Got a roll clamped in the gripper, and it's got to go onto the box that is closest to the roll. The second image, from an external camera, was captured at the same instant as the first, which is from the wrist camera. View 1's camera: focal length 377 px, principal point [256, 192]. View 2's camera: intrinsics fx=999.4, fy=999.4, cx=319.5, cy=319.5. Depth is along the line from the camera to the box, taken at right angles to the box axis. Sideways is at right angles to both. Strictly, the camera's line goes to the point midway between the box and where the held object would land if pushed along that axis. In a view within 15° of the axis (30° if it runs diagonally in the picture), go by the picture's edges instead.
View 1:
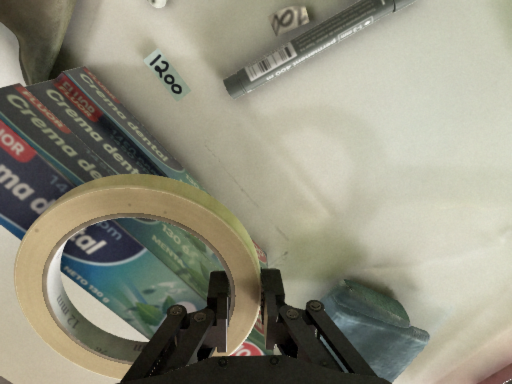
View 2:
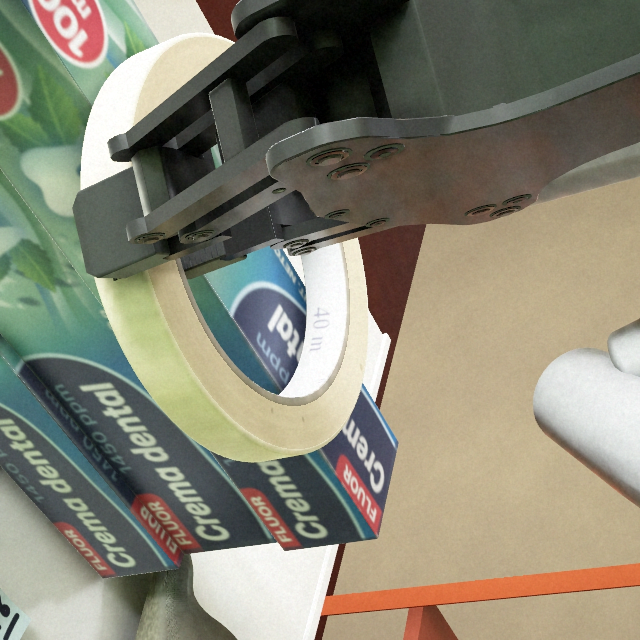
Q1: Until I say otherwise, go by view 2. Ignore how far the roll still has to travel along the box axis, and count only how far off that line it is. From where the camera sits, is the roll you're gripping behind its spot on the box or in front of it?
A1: In front
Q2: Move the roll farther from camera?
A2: Yes
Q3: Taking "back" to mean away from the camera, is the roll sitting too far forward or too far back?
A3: too far forward
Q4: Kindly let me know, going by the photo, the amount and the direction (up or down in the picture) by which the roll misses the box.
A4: Up, 4 mm
